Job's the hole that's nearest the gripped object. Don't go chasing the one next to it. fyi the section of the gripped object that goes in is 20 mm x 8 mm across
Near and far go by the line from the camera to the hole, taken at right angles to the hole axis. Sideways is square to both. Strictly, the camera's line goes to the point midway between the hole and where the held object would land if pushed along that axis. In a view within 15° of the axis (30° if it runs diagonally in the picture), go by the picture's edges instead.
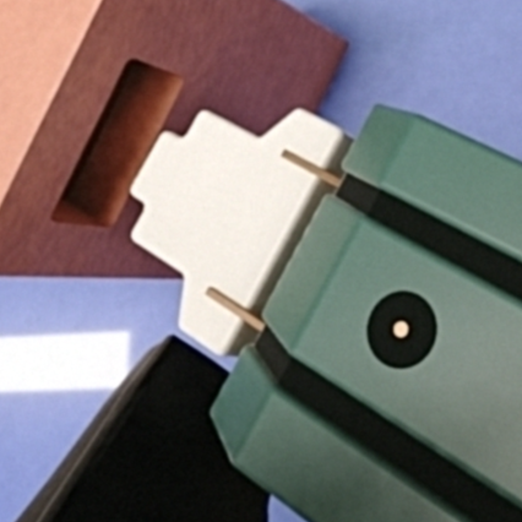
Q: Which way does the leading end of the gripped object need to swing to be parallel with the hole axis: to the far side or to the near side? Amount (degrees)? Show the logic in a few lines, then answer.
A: Leading end at (162, 166)
50 mm back along its center line: (451, 337)
If it were straight, that would be at (463, 335)
The difference has a component of 8.1 px to the near side
At about 2.04 px/mm, that's 8.1 / 2.04 = 4.0 mm
Its tail end leans asin(4.0 / 50) = 5° that way, so its leading end points to the far side
So: Near side, 5°

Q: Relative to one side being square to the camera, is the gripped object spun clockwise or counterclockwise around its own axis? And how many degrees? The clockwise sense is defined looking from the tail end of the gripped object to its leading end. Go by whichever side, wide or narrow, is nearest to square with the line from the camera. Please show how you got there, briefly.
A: Across its leading end, its midline runs from (144, 198) to (179, 135)
Square to the camera, that would run from (142, 197) to (181, 136)
So it's rolled about 6° counterclockwise
So: Counterclockwise, 6°

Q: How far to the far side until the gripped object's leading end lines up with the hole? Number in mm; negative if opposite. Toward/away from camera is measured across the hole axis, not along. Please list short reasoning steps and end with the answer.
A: Leading end at (162, 166), hole at (120, 145)
Gap along the axis ≈ 10.0 mm
Pushed straight in, it lands at (112, 138)
Its miss has a component of 10.9 px to the near side
Scale that way ≈ 4.34 px/mm
Offset = 10.9 / 4.34 = 2.5 mm
So: 2.5

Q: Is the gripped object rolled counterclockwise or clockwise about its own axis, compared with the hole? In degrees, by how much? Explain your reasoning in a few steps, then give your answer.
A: Across its leading end, its midline runs from (144, 198) to (179, 135)
Matched to the hole, that would run from (146, 198) to (177, 135)
So it's rolled about 5° clockwise
So: Clockwise, 5°

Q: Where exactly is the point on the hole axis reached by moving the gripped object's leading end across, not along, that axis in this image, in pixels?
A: (169, 173)

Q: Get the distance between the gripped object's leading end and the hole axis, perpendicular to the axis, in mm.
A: 2.5 mm
